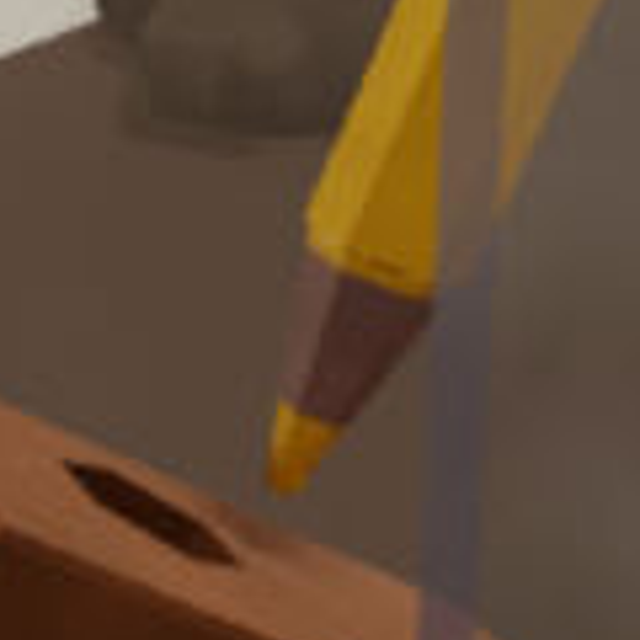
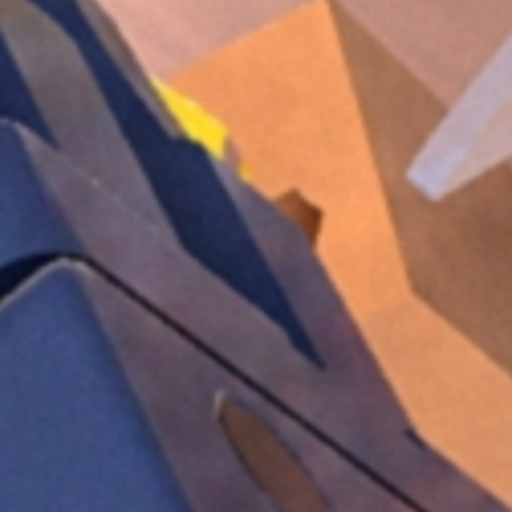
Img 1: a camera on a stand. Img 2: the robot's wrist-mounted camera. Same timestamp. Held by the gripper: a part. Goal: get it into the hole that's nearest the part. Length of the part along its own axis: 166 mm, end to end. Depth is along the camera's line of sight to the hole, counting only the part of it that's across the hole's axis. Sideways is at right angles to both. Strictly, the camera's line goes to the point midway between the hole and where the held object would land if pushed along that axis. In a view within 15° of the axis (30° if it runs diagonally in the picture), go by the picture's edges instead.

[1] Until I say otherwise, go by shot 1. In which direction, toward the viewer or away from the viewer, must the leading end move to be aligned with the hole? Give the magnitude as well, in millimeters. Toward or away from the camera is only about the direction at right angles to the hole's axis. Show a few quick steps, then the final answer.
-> Shot 1: leading end at (279, 489), hole at (151, 513)
Shot 2: leading end at (245, 176), hole at (283, 232)
Let g be the gap along the axis, d the offset away from shot 1's camera, and s the offset to the right in shot 1
s ≈ 4.1 mm
In shot 1 it looks 3.9 mm out along the axis: 0.98 g + 0.2 d = 3.9
In shot 2 it looks 6.5 mm out along the axis: 0.61 g + 0.72 d + 0.34 s = 6.5
Solving: g = 3.1 mm, d = 4.5 mm
Answer: 4.5 mm toward
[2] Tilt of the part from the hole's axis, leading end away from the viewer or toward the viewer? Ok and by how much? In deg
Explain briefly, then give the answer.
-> If it were straight, the part would be seen about 80° from end-on
It's seen about 74° from end-on
Its tail end leans 80 - 74 = 6° toward the viewer, so its leading end points away from the viewer
Answer: 6° away
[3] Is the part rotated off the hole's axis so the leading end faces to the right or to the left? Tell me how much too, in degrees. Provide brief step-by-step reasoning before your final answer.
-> Leading end at (279, 489)
10 mm back along its center line: (367, 291)
If it were straight, that would be at (397, 301)
The difference has a component of 31.5 px to the left
At about 23.45 px/mm, that's 31.5 / 23.45 = 1.3 mm
Its tail end leans asin(1.3 / 10) = 7° that way, so its leading end points to the right
Answer: 7° right
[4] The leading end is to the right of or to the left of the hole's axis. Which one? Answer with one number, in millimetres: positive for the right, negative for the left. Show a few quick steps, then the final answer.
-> Leading end at (279, 489), hole at (151, 513)
Gap along the axis ≈ 3.1 mm
Pushed straight in, it lands at (242, 546)
Its miss has a component of 95.0 px to the right
Scale that way ≈ 22.93 px/mm
Offset = 95.0 / 22.93 = 4.1 mm
Answer: 4.1
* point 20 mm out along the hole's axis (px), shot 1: (393, 121)
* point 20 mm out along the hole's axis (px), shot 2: (185, 150)
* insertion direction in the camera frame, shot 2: [0.53, 0.40, 0.75]
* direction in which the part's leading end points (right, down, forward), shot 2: [0.48, 0.26, 0.84]
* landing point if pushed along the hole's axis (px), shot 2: (260, 188)
